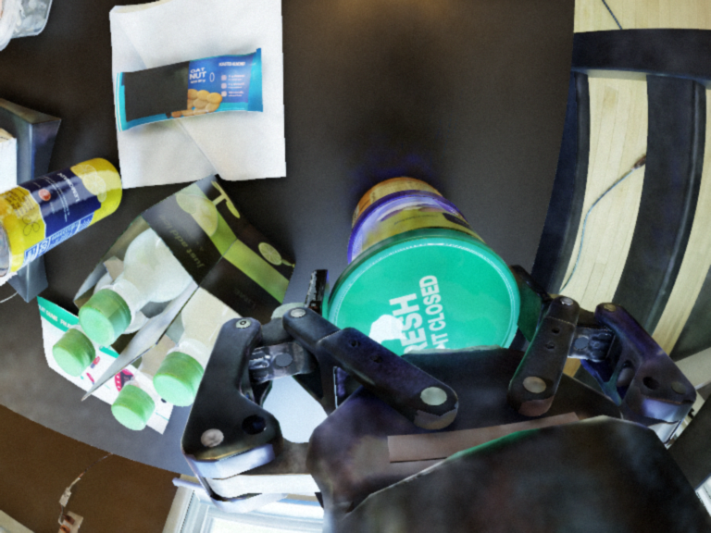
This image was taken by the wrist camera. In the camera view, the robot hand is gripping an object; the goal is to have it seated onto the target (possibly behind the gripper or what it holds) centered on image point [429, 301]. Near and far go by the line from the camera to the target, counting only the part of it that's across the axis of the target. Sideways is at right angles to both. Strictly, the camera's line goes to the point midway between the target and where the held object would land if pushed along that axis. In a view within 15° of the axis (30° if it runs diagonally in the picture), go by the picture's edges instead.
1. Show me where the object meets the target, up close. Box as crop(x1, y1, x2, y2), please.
crop(270, 140, 610, 480)
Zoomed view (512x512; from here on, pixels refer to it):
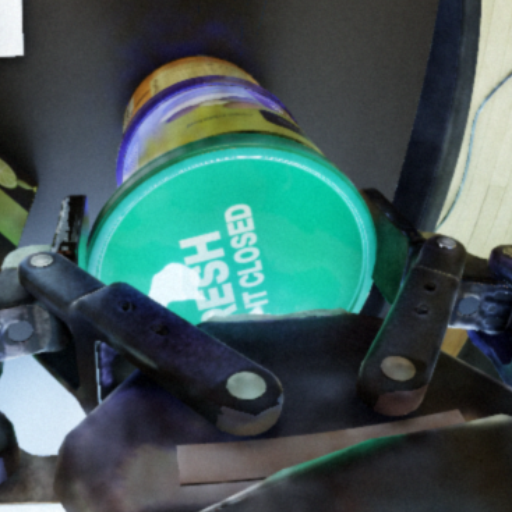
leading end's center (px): (232, 273)
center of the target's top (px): (240, 242)
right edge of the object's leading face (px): (369, 227)
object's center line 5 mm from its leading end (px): (235, 283)
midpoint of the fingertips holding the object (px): (221, 202)
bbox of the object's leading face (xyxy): [83, 134, 370, 377]
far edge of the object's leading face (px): (262, 369)
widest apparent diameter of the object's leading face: 291 px
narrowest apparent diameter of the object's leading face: 238 px
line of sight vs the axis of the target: 32.9 degrees
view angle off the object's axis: 36.1 degrees
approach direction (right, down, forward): [0.01, -0.43, 0.90]
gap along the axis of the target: 27.1 mm
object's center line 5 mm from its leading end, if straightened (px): (235, 283)
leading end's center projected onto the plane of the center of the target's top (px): (219, 228)
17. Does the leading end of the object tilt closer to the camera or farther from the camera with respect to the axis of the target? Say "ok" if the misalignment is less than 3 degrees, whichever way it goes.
ok
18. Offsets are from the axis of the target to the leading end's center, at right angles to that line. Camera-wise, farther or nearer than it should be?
Nearer
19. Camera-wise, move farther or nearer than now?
Farther
